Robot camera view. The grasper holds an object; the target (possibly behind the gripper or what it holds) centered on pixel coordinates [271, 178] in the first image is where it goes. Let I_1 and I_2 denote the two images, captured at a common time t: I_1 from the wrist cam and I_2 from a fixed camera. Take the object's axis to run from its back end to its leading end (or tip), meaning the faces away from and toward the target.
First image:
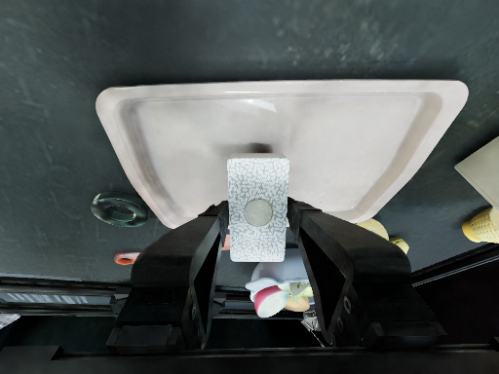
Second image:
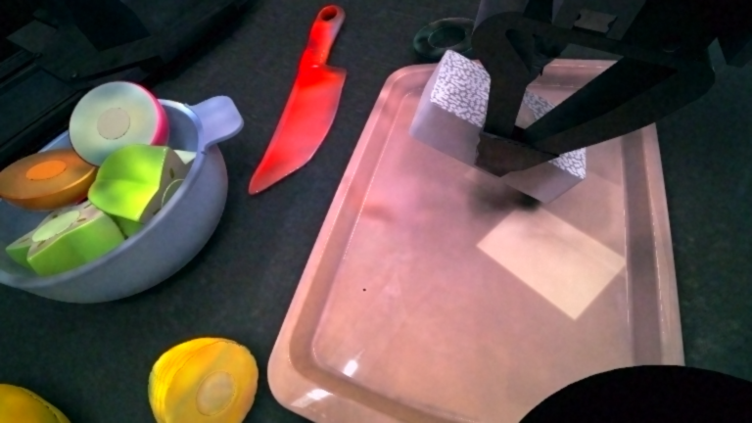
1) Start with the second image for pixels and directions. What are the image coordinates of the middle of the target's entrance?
[481, 197]
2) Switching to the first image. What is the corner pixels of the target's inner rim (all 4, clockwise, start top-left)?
[93, 99], [458, 91], [362, 218], [167, 226]
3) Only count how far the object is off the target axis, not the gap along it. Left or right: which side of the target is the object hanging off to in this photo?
left
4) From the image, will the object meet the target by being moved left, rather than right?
No
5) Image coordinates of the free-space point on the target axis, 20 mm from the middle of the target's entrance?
[274, 198]
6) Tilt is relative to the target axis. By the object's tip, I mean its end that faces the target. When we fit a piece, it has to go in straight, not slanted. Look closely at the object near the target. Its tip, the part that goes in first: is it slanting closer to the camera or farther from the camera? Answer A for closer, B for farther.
B
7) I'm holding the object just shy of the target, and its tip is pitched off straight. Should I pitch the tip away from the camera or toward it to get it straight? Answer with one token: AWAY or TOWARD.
TOWARD
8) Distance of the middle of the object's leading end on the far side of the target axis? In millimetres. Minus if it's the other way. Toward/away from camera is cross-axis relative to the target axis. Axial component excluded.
-2.5
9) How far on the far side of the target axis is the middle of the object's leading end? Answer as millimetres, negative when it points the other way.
-2.5
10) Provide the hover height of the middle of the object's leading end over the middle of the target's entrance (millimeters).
23.7
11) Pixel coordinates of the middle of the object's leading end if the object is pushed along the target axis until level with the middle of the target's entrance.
[255, 178]
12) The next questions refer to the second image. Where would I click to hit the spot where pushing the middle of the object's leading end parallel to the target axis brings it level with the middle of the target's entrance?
[486, 176]
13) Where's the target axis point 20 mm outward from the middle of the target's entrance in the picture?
[480, 170]
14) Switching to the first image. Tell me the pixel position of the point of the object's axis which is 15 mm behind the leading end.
[257, 210]
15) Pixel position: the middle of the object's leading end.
[257, 202]
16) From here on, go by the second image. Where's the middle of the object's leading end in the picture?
[486, 143]
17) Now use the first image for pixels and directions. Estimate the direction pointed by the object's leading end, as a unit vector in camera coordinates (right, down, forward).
[0.01, -0.28, 0.96]
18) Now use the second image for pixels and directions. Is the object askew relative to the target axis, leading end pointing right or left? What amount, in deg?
33° left
